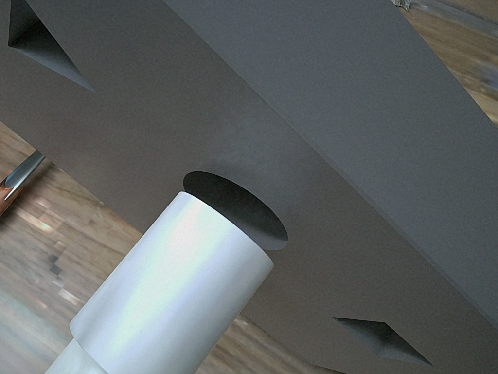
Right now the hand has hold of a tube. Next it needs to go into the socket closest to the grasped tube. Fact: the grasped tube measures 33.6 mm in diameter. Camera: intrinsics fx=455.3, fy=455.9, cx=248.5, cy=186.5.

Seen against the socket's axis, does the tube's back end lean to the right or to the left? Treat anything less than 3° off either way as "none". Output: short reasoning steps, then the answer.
Leading end at (226, 229)
30 mm back along its center line: (156, 317)
If it were straight, that would be at (164, 322)
The difference has a component of 9.0 px to the left
At about 3.85 px/mm, that's 9.0 / 3.85 = 2.3 mm
Its back end leans asin(2.3 / 30) = 4° that way, so its leading end points to the right
=> left
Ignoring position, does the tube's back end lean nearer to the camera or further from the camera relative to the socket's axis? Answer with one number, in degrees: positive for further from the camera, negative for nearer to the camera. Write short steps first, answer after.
If it were straight, the tube would be seen about 70° from end-on
It's seen about 82° from end-on
Its back end leans 82 - 70 = 12° further from the camera, so its leading end points nearer to the camera
=> +12
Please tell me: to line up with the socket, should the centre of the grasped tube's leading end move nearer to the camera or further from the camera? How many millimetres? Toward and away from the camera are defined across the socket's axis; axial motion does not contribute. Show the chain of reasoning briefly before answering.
Leading end at (226, 229), socket at (234, 213)
Gap along the axis ≈ 6.3 mm
Pushed straight in, it lands at (238, 212)
Its miss has a component of 2.8 px nearer to the camera
Scale that way ≈ 1.32 px/mm
Offset = 2.8 / 1.32 = 2.1 mm
=> 2.1 mm further
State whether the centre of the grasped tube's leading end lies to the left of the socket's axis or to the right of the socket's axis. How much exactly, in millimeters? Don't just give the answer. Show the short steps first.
Leading end at (226, 229), socket at (234, 213)
Gap along the axis ≈ 6.3 mm
Pushed straight in, it lands at (238, 212)
Its miss has a component of 3.0 px to the right
Scale that way ≈ 3.45 px/mm
Offset = 3.0 / 3.45 = 0.9 mm
=> 0.9 mm right
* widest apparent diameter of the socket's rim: 122 px
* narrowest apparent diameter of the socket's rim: 47 px
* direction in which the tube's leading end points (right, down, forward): [0.61, -0.76, 0.23]
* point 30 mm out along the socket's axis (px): (174, 300)
